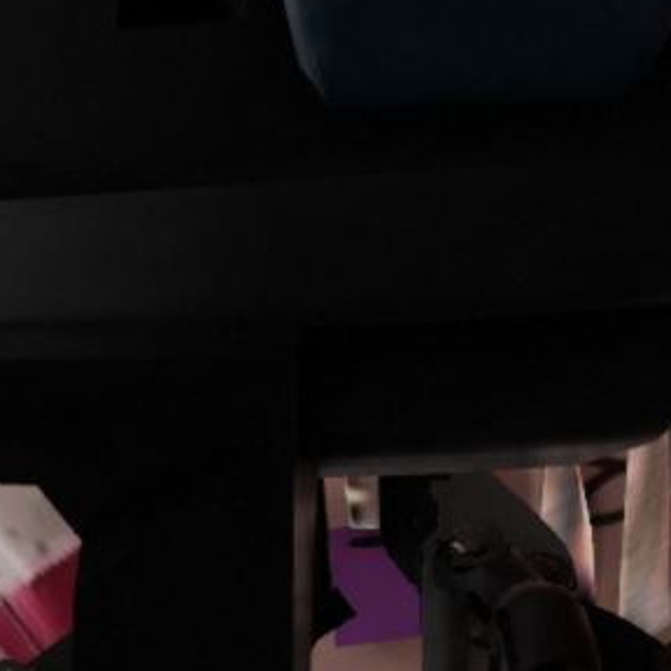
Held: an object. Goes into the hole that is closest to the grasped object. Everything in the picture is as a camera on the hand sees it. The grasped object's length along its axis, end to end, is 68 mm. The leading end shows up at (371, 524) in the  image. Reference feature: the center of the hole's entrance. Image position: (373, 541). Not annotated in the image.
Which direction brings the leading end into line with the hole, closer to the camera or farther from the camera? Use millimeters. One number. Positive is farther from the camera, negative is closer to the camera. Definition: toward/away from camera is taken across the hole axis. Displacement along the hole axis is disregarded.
-2.7
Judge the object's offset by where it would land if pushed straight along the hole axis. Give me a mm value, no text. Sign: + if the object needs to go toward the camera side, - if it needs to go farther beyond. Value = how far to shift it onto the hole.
2.7
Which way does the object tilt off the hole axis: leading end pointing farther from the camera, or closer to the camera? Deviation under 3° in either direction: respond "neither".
farther
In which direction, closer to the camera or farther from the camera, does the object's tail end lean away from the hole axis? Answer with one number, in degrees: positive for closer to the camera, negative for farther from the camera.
23
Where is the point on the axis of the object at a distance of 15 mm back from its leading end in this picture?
(369, 486)
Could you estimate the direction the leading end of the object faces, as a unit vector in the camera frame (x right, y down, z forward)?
[0.15, 0.75, 0.64]
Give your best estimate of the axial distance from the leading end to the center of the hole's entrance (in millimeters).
2.4 mm
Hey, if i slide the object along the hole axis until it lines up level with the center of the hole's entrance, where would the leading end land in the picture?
(371, 533)
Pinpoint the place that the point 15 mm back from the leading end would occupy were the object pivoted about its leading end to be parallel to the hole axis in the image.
(368, 463)
